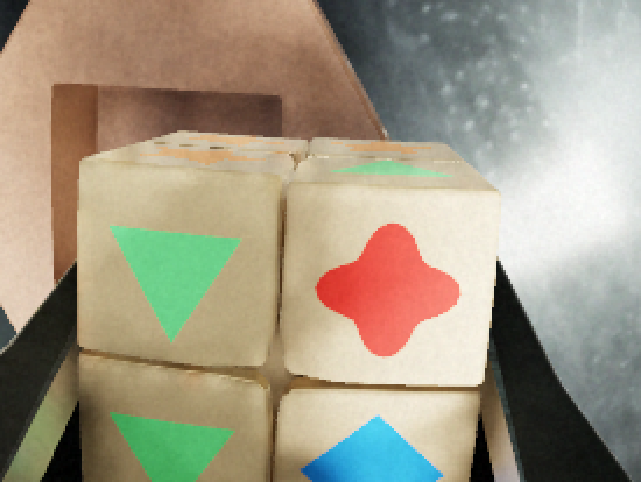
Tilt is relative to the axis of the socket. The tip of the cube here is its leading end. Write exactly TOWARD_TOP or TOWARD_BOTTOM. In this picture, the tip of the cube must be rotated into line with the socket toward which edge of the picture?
TOWARD_TOP
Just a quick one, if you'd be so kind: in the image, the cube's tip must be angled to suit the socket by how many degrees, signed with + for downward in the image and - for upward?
-2°
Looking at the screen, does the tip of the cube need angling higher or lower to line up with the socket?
Higher
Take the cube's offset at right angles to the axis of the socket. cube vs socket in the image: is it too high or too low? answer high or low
low
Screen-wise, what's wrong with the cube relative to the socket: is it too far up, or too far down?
It's too far down on the screen.
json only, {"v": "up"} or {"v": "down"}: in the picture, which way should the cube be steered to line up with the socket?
{"v": "up"}
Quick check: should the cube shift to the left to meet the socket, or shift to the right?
It should shift to the left.
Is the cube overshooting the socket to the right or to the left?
right
